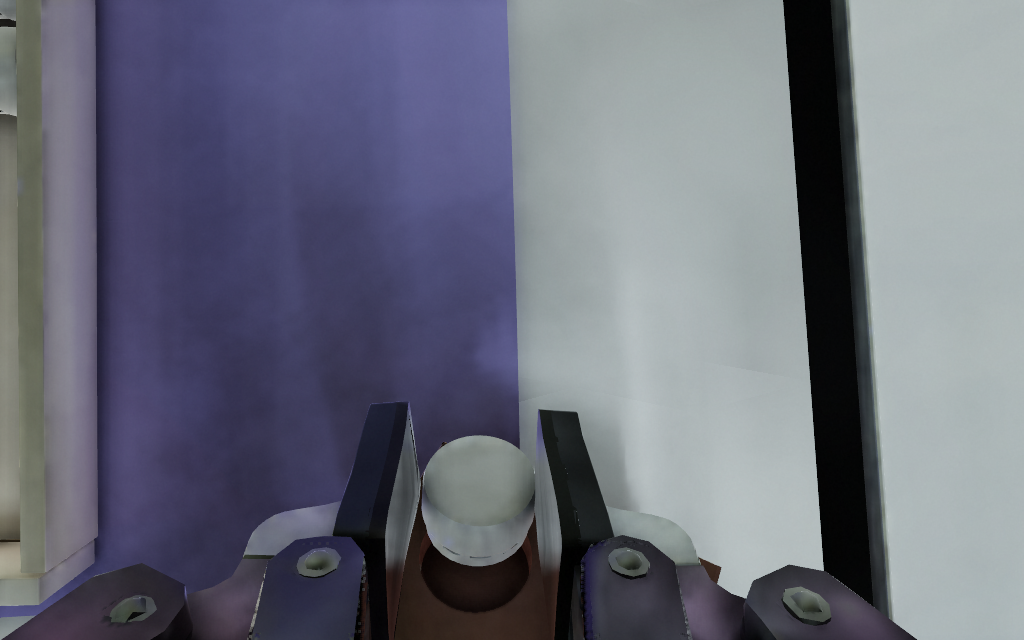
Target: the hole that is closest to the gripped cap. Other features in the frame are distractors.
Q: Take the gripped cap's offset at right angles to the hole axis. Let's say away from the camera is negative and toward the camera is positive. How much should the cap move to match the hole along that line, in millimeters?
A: +3.7 mm
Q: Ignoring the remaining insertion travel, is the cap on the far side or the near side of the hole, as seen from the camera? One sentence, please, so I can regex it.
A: It is on the far side.
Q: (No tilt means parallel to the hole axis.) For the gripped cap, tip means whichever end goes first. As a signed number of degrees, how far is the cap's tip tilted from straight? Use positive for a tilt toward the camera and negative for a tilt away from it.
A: +8°
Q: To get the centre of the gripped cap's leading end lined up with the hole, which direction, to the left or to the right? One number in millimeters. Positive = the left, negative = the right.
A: 0.0
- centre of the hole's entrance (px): [475, 555]
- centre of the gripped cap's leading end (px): [477, 519]
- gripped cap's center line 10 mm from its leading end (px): [479, 488]
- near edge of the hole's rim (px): [473, 612]
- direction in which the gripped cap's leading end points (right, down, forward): [-0.07, 0.77, 0.64]
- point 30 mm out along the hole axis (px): [479, 481]
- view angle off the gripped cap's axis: 34 degrees
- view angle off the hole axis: 24 degrees
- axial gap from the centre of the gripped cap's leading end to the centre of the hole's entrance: 8.2 mm
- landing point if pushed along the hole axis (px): [476, 537]
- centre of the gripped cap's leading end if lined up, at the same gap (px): [476, 537]
